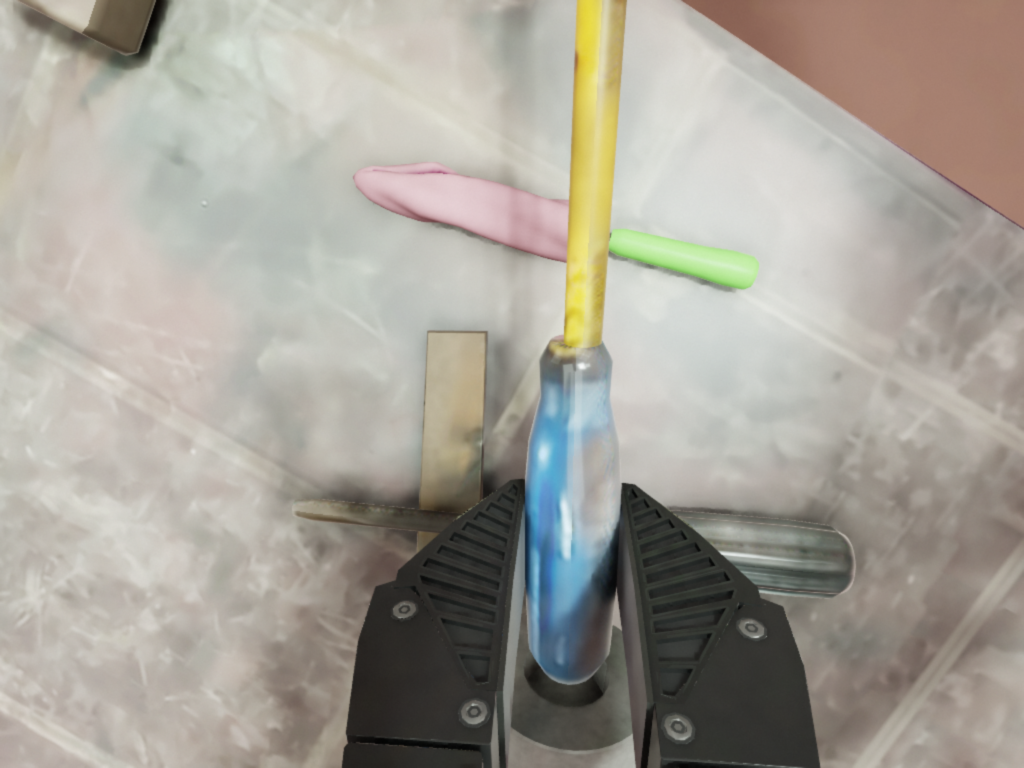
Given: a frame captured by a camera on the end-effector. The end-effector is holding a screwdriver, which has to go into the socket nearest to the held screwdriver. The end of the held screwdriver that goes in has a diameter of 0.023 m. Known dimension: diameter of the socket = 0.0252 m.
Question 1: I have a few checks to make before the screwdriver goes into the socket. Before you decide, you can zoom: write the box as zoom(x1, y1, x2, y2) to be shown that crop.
zoom(390, 358, 800, 768)
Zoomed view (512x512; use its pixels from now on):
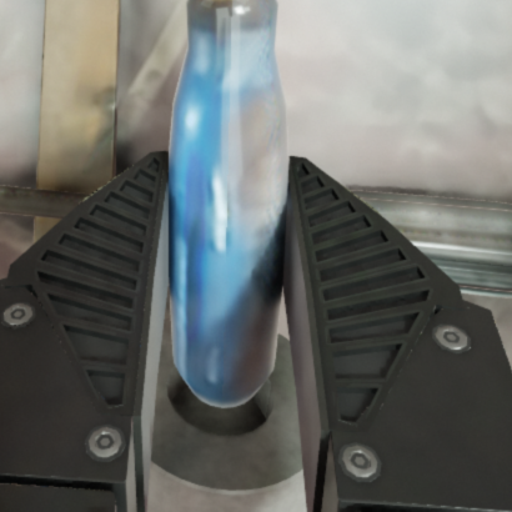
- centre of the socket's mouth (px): (220, 389)
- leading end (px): (222, 384)
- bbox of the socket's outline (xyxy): [166, 349, 274, 435]
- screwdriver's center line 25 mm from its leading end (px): (225, 296)
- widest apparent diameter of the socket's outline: 109 px
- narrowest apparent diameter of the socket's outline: 85 px
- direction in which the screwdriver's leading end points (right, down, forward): [0.01, 0.93, 0.36]
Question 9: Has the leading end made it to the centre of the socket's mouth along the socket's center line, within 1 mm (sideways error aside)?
no
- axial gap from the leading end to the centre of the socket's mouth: 5 mm
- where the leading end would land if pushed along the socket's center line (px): (220, 400)
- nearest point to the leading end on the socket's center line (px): (222, 373)
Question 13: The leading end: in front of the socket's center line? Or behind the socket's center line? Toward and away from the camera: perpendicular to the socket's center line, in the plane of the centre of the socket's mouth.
in front
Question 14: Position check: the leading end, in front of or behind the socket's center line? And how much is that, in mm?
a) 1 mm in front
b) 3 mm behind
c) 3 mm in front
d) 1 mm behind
c
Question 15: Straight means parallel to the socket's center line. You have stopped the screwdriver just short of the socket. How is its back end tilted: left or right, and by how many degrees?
Left, 3.9°
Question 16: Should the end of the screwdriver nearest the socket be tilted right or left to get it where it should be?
left
